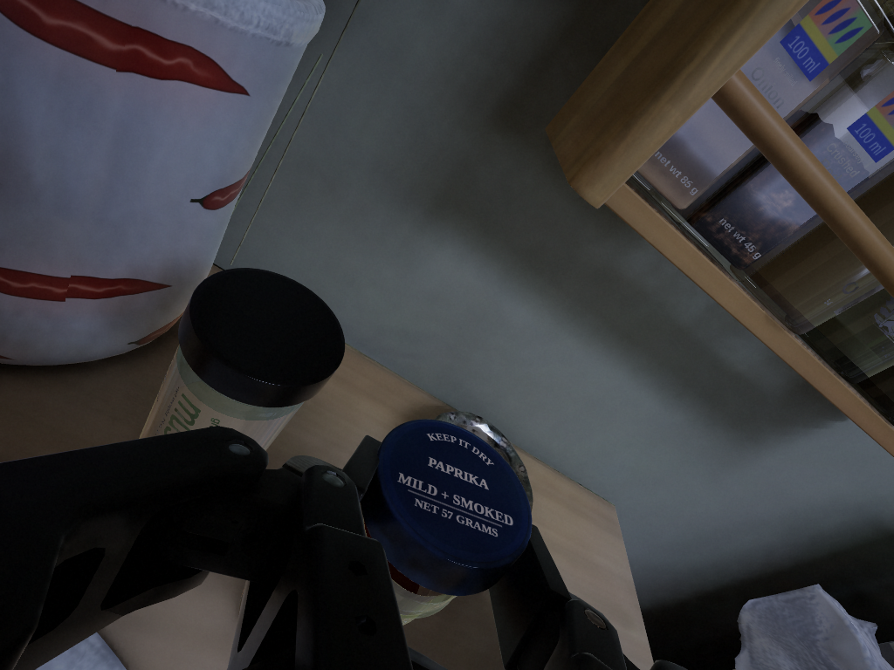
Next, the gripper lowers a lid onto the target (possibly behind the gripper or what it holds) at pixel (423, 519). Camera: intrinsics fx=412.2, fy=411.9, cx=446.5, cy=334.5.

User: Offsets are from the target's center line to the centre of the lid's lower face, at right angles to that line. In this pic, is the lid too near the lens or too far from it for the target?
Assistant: Too far
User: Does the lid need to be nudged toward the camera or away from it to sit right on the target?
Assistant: Toward it
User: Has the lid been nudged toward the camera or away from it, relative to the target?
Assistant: Away from it
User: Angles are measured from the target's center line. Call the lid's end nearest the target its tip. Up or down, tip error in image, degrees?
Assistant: Down 14°
